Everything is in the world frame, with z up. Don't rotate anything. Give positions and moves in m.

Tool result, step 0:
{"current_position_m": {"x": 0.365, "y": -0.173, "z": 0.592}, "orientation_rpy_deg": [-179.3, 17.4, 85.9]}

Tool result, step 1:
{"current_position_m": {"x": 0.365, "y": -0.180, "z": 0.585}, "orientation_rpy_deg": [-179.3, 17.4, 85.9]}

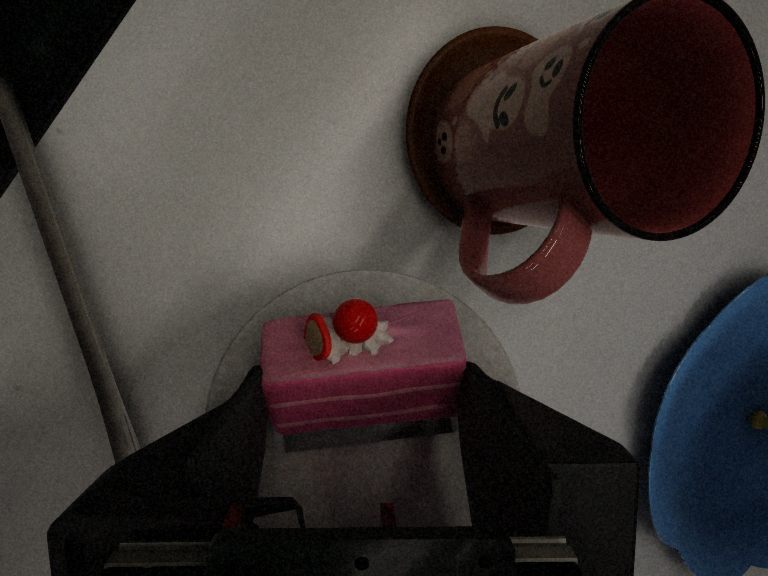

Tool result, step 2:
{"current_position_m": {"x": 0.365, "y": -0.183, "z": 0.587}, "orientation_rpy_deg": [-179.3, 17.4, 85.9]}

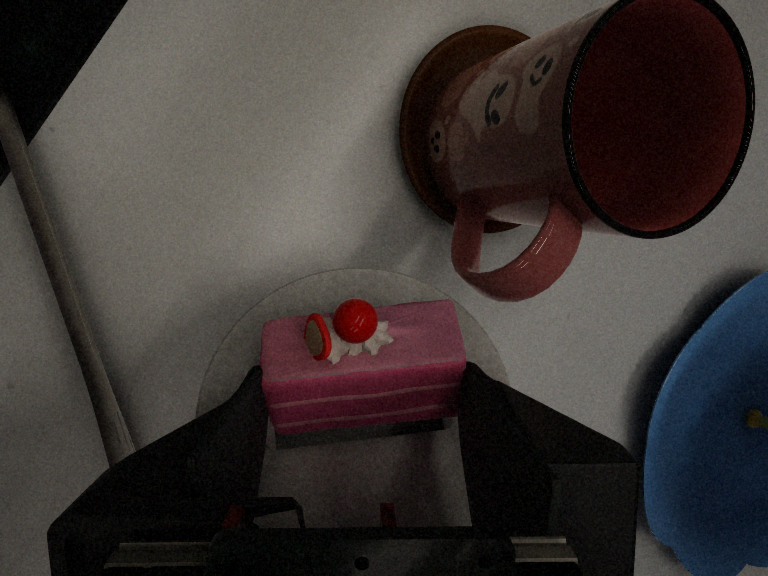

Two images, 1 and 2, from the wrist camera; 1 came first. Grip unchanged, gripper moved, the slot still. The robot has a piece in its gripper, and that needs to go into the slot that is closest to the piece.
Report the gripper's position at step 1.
{"x": 0.365, "y": -0.180, "z": 0.585}
